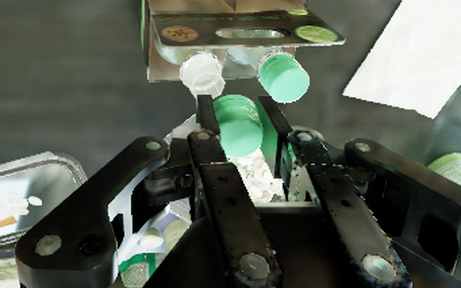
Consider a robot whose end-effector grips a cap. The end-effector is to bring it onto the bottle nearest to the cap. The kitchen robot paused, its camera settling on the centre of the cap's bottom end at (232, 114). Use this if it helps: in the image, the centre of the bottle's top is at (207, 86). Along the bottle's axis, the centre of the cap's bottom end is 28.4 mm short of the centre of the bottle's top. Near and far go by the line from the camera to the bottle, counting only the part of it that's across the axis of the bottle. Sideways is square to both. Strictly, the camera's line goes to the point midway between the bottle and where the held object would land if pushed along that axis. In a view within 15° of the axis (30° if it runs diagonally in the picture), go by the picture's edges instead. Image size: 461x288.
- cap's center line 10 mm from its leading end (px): (234, 127)
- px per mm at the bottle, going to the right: 1.7
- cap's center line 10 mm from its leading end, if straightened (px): (238, 127)
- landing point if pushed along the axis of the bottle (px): (217, 83)
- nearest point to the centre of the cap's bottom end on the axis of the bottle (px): (221, 118)
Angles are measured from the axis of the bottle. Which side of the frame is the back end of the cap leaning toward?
Left
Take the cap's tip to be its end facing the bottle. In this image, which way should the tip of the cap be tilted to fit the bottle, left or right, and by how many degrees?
Left, 9 degrees
